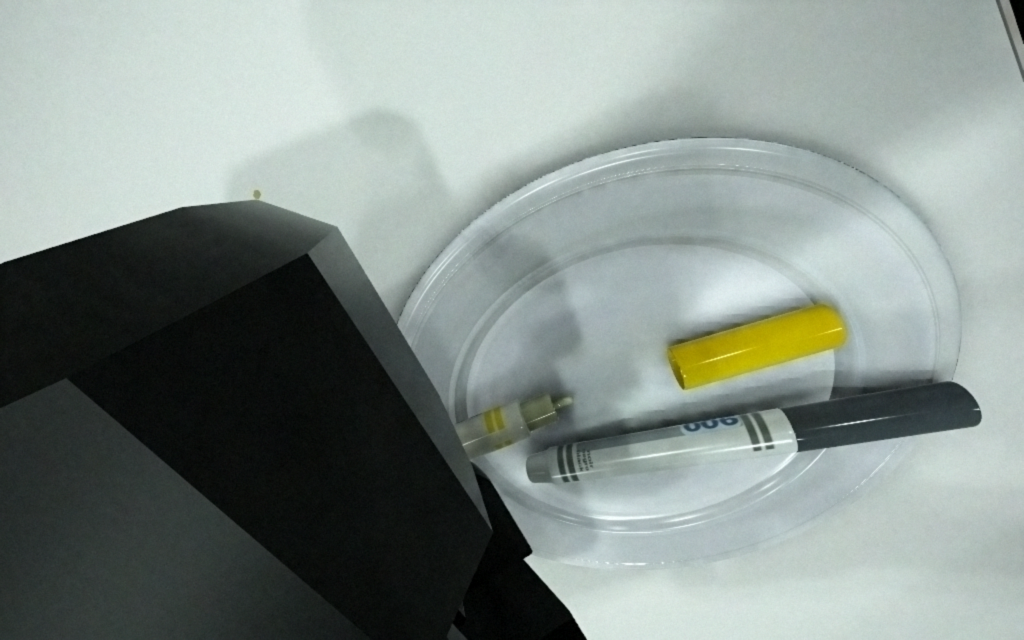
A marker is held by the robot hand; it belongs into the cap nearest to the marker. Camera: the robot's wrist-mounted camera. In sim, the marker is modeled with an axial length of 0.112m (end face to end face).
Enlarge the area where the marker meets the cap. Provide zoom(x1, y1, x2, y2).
zoom(470, 250, 740, 520)
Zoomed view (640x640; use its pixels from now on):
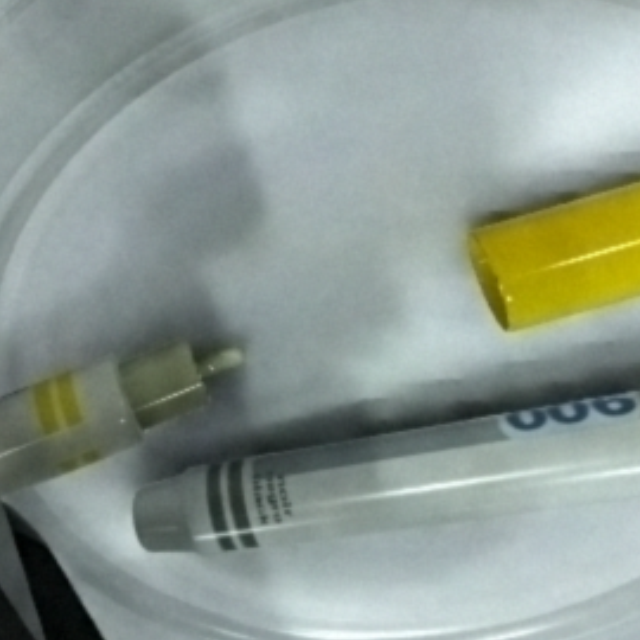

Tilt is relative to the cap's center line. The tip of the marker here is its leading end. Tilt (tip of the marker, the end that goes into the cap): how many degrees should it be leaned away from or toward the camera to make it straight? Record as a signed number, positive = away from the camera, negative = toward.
-7°

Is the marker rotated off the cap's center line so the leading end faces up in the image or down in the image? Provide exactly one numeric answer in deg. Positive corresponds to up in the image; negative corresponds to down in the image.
5

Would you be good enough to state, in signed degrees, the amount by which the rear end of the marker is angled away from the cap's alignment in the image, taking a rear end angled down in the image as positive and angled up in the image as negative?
+5°

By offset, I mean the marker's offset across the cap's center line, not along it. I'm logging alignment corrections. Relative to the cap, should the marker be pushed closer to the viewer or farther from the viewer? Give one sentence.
It should be pushed closer to the viewer.

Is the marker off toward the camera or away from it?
away

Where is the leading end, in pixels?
[245, 351]

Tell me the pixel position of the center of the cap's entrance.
[487, 281]

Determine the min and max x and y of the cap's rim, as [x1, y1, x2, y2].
[468, 233, 509, 330]

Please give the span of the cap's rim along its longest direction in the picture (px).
105 px

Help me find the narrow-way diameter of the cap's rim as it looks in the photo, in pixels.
17 px

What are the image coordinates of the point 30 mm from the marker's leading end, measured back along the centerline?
[64, 422]

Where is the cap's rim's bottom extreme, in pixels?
[507, 331]

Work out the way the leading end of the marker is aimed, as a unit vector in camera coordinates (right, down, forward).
[0.92, -0.38, -0.05]

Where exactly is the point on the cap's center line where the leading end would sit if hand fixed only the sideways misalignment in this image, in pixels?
[239, 352]

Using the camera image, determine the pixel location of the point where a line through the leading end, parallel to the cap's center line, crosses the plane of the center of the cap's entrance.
[479, 284]
